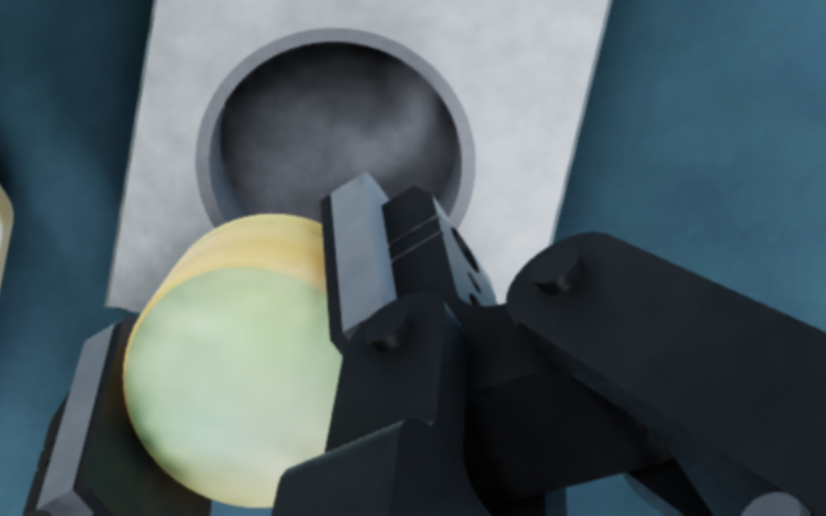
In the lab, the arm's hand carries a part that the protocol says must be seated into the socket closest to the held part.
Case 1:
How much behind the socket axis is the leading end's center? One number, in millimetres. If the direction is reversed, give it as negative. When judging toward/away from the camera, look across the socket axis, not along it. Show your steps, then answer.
Leading end at (277, 327), socket at (335, 165)
Gap along the axis ≈ 10.1 mm
Pushed straight in, it lands at (283, 298)
Its miss has a component of 139.6 px away from the viewer
Scale that way ≈ 6.72 px/mm
Offset = 139.6 / 6.72 = 20.8 mm
Answer: 20.8
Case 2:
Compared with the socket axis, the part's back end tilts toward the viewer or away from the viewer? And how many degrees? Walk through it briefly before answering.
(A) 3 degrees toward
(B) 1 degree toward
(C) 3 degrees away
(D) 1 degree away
Leading end at (277, 327)
20 mm back along its center line: (252, 387)
If it were straight, that would be at (263, 397)
The difference has a component of 7.3 px toward the viewer
At about 7.63 px/mm, that's 7.3 / 7.63 = 1.0 mm
Its back end leans asin(1.0 / 20) = 3° that way, so its leading end points away from the viewer
Answer: A
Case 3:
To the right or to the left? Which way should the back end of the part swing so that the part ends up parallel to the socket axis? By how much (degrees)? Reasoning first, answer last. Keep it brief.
Leading end at (277, 327)
20 mm back along its center line: (252, 387)
If it were straight, that would be at (263, 397)
The difference has a component of 12.7 px to the left
At about 8.35 px/mm, that's 12.7 / 8.35 = 1.5 mm
Its back end leans asin(1.5 / 20) = 4° that way, so its leading end points to the right
Answer: right, 4 degrees
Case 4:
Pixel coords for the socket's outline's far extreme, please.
(315, 282)
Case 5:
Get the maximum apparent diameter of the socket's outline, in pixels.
253 px
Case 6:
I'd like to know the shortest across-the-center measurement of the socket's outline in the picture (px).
240 px
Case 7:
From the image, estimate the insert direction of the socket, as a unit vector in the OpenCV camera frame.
[0.04, -0.23, 0.97]
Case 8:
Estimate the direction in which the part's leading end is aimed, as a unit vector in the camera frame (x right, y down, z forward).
[0.10, -0.18, 0.98]
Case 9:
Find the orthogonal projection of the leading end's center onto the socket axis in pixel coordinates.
(332, 188)
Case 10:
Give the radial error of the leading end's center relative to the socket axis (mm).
21.2 mm
